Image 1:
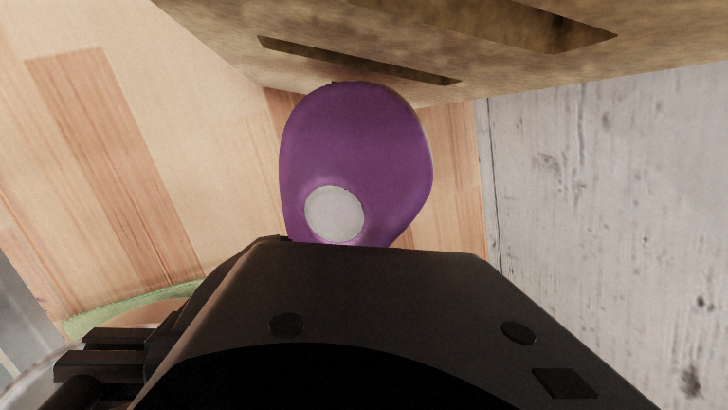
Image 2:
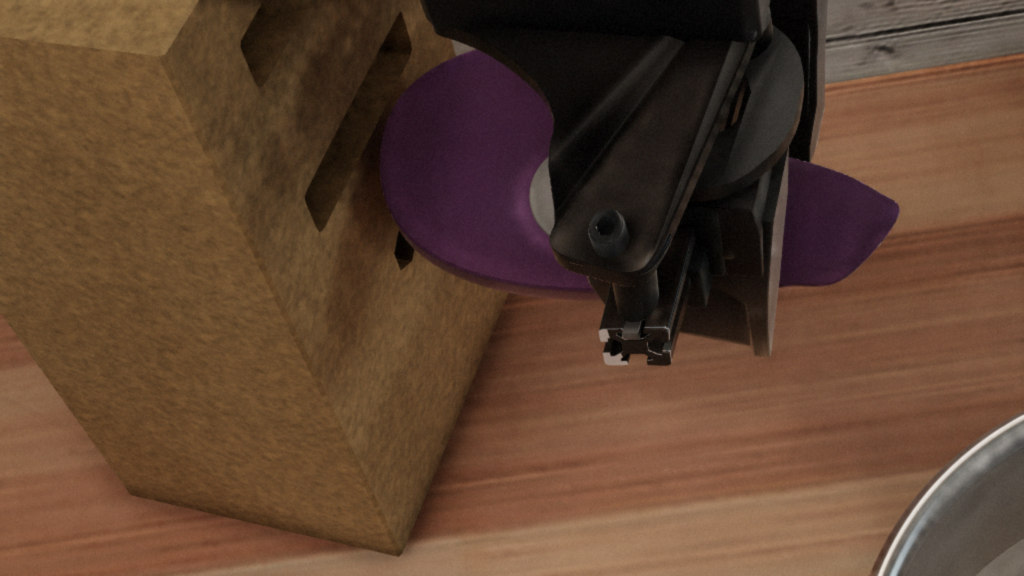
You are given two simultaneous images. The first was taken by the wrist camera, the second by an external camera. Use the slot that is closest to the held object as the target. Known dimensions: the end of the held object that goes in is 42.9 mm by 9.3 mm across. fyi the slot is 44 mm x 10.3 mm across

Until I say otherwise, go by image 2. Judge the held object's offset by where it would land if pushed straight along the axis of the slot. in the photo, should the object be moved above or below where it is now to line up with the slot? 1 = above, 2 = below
1
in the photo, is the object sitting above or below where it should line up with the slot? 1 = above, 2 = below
2
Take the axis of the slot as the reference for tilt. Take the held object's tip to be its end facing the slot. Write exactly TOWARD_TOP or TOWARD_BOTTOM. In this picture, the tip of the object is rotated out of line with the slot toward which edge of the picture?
TOWARD_TOP
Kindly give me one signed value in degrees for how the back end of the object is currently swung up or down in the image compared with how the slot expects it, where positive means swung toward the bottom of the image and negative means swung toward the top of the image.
+3°
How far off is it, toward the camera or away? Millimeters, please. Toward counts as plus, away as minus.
-6 mm
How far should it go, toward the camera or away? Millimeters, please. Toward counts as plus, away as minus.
+6 mm
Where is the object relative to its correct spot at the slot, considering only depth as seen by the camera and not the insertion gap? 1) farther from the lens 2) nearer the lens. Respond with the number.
1
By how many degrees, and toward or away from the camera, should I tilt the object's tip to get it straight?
11 degrees, away from the camera.
